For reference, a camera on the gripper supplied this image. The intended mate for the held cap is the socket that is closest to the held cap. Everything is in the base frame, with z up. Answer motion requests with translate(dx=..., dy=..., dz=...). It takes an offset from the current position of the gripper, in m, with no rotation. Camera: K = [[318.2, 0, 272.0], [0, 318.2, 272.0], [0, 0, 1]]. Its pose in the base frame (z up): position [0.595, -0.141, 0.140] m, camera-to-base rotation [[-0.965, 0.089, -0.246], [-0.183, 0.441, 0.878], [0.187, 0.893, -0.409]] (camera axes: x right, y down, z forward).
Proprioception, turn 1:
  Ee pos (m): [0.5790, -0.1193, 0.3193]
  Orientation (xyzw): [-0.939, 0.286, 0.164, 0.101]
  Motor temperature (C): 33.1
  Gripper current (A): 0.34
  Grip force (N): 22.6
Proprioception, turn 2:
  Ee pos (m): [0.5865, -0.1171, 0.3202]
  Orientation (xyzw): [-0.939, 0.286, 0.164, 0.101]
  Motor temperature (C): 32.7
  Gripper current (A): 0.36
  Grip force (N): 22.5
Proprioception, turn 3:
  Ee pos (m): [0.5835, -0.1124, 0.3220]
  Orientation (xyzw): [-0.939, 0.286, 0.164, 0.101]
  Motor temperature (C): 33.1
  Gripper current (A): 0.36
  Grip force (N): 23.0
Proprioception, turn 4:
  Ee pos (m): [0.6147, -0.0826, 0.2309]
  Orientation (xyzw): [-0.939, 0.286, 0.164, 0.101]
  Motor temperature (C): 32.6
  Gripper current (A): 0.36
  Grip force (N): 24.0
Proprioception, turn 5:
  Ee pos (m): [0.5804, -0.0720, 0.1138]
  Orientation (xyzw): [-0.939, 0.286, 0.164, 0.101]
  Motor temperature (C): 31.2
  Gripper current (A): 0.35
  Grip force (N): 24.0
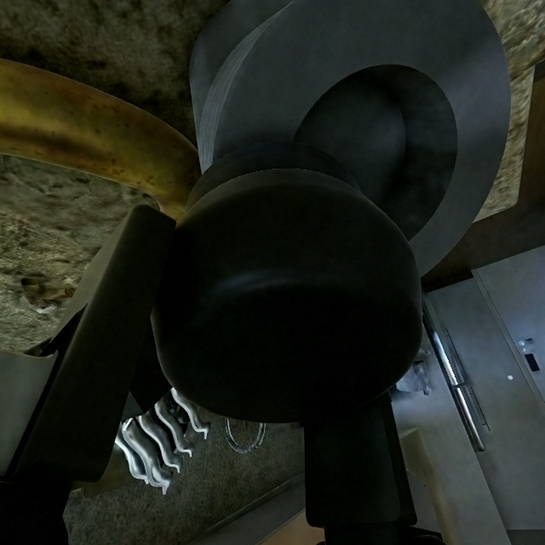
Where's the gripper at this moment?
[0.5804, -0.0720, 0.1138]
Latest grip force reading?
24.0 N
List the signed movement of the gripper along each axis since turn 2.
[-0.0061, 0.0451, -0.2064]
